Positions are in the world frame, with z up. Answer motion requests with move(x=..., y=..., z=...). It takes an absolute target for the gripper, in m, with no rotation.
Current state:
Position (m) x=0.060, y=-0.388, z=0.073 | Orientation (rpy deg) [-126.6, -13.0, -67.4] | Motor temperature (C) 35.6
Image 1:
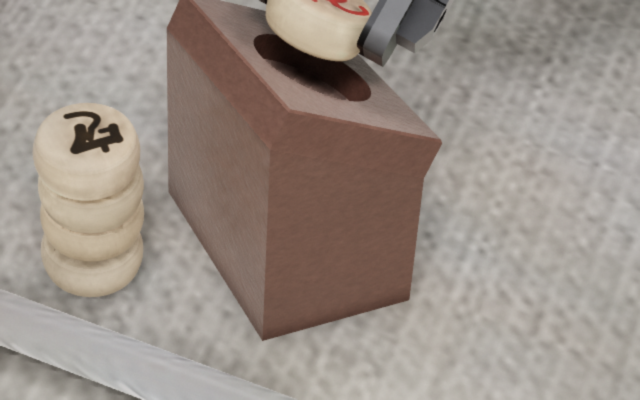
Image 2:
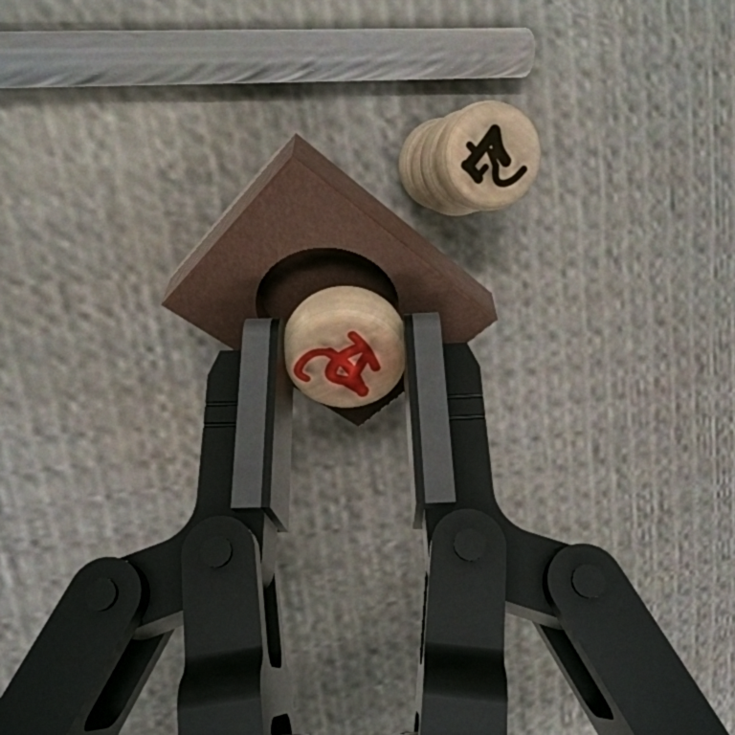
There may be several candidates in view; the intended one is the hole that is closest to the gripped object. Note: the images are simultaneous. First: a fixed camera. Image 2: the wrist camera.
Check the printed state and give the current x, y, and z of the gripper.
x=0.060, y=-0.388, z=0.073

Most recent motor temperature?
35.6 C
